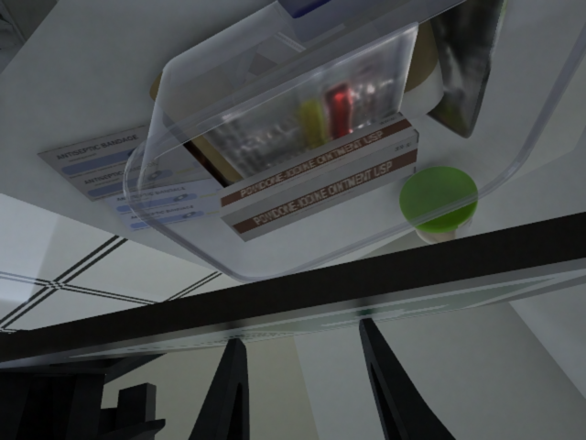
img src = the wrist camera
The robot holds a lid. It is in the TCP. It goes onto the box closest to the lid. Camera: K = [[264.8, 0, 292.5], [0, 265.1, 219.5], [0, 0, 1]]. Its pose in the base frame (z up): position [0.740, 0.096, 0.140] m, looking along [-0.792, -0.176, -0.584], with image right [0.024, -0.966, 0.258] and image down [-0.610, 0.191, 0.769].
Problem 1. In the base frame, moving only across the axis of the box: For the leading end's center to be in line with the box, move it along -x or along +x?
+x
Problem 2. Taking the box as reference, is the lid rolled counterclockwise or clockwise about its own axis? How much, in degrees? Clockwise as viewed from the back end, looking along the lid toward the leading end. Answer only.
1 degree counterclockwise
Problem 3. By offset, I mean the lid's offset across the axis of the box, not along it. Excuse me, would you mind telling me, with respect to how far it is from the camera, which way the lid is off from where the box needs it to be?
Too far from the camera
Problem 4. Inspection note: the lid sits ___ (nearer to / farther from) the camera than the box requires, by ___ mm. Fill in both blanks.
Farther from, 4.6 mm
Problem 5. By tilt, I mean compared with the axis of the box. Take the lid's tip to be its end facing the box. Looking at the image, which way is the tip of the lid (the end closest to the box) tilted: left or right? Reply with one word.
right
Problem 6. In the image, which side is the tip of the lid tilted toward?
Right
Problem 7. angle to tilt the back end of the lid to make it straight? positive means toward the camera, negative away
+9°
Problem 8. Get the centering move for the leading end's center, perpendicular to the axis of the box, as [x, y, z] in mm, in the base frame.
[20.2, -39.8, 0.0]
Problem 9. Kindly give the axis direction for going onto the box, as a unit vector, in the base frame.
[0.00, 0.00, -1.00]
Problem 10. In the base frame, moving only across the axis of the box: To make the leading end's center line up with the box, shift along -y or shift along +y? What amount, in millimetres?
39.8 mm -y
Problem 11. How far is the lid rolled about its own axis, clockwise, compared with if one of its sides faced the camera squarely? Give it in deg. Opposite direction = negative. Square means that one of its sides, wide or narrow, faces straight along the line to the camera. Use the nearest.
-14
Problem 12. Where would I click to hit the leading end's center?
(309, 311)
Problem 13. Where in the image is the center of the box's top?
(364, 186)
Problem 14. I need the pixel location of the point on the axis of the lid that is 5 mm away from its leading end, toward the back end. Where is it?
(310, 324)
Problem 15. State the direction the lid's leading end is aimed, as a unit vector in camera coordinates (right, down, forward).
[-0.13, -0.90, 0.43]
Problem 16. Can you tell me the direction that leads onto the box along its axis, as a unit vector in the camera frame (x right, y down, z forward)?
[-0.26, -0.77, 0.58]
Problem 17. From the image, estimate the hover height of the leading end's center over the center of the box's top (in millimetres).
44.2
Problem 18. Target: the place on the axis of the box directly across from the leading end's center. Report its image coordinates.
(413, 267)
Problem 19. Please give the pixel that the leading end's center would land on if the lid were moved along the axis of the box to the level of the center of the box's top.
(283, 227)
